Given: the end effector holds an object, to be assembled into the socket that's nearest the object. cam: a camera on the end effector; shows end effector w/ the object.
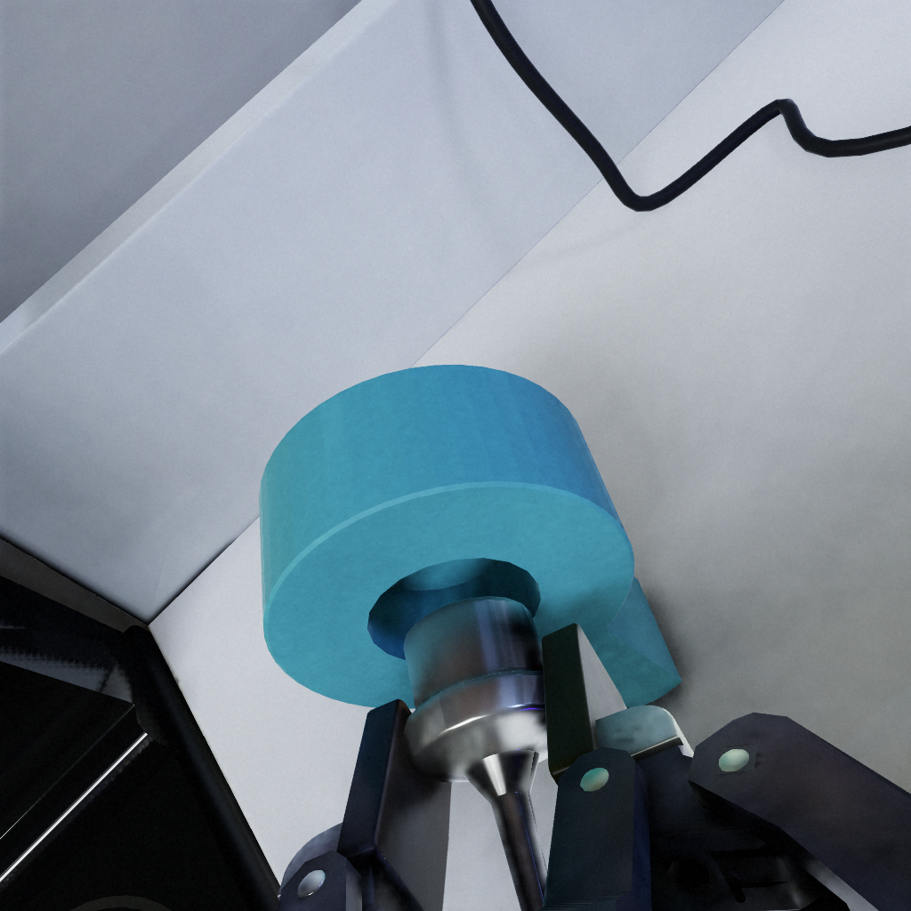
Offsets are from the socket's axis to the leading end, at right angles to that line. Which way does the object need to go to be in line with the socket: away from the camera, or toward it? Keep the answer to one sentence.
It needs to go toward the camera.
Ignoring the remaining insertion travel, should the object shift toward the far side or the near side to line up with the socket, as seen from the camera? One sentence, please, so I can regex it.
It should shift toward the near side.
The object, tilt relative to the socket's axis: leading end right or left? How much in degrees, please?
1° left
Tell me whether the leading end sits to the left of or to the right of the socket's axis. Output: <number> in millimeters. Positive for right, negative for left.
1.6
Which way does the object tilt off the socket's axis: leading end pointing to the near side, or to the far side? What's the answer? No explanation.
Near side
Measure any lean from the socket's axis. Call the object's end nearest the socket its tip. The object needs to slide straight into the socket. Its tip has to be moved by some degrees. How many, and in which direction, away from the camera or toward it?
6 degrees, away from the camera.
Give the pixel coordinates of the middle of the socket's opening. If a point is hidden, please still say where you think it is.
[455, 614]
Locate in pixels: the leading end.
[466, 628]
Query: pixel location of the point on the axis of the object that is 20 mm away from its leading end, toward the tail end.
[491, 725]
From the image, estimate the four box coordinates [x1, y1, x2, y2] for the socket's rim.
[368, 558, 540, 662]
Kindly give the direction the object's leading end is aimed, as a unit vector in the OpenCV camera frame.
[-0.22, -0.75, 0.62]
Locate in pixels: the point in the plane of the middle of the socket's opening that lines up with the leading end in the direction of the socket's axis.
[464, 618]
